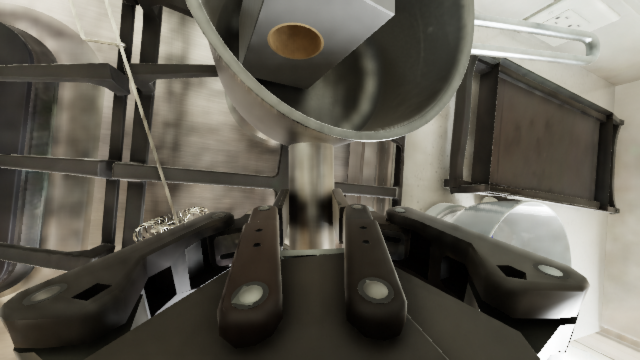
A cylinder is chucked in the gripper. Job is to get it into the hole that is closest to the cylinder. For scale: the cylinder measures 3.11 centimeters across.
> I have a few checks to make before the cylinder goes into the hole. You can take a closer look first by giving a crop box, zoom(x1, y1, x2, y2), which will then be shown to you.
zoom(140, 0, 500, 360)
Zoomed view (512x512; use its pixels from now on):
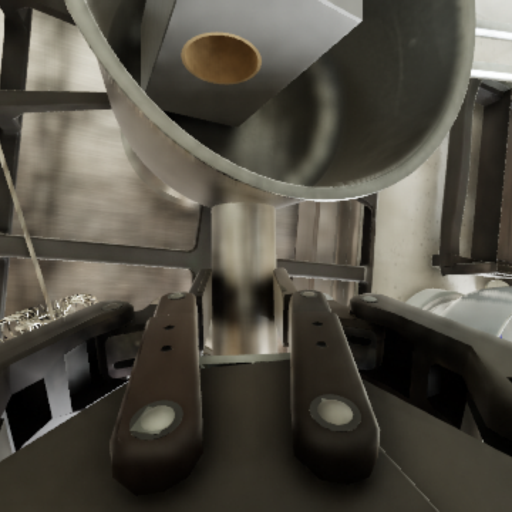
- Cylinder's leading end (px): (243, 209)
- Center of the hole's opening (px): (222, 61)
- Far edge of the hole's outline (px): (223, 82)
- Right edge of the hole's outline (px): (258, 63)
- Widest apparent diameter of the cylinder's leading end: 64 px
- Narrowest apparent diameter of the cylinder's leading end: 13 px
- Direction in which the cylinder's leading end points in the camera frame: [-0.01, -1.00, 0.04]
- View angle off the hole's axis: 57°
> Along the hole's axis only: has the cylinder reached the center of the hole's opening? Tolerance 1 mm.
No
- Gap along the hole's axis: 65 mm
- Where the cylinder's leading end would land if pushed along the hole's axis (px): (243, 74)
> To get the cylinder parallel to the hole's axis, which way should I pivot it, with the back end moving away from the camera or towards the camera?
Away
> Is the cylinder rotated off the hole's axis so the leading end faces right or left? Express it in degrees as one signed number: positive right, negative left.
-1
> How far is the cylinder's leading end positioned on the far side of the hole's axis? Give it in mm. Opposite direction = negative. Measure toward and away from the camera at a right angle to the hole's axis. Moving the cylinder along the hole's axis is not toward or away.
9
